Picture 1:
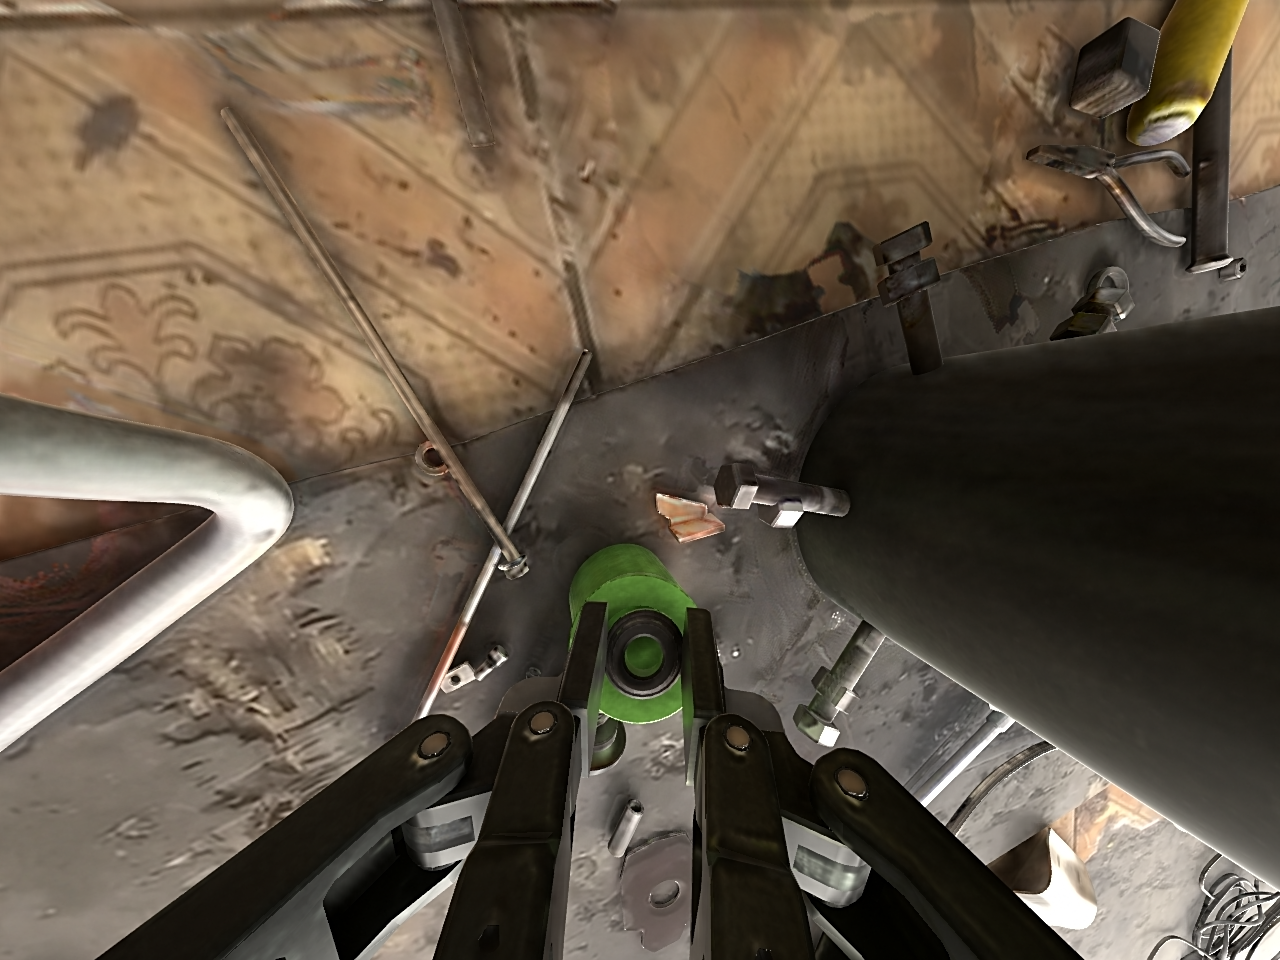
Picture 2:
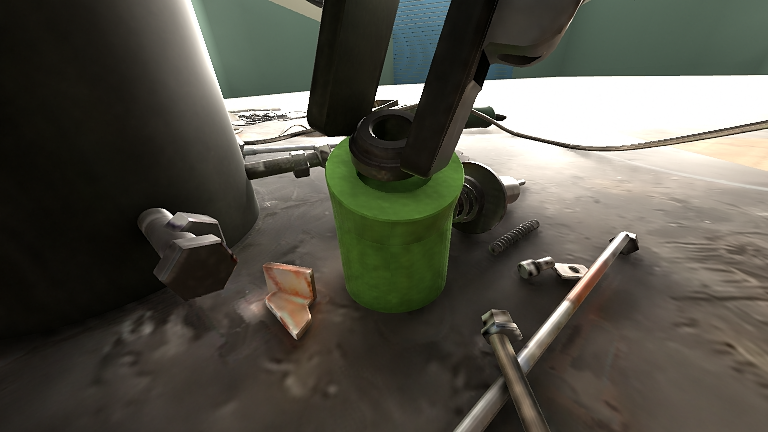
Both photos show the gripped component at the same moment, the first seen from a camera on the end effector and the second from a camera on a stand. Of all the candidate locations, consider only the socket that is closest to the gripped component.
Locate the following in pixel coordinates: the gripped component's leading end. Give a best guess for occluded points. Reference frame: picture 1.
(643, 649)
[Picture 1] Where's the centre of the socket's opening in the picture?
(638, 647)
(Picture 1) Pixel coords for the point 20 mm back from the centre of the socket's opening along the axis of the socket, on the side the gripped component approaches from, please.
(637, 664)
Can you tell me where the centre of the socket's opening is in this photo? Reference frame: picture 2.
(394, 164)
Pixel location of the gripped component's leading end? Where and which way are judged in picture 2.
(390, 154)
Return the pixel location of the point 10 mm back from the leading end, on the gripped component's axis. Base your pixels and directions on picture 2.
(391, 127)
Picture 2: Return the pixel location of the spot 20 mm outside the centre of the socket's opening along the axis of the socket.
(399, 106)
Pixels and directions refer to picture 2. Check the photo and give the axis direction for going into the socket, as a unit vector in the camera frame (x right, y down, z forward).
[-0.02, 0.60, 0.80]
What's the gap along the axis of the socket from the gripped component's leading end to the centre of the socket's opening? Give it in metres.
0.0036 m
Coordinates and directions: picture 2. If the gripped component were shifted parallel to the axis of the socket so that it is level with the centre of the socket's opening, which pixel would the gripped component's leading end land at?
(390, 162)
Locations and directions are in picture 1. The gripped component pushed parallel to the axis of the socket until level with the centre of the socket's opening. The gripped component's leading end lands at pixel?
(644, 647)
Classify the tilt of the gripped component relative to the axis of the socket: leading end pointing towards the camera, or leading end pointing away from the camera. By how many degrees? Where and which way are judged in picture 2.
Away, 3°
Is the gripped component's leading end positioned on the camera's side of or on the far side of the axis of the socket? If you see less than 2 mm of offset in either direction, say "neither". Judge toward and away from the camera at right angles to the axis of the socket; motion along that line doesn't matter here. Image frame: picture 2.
neither
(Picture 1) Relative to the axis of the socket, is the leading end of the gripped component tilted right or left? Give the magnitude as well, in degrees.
0°
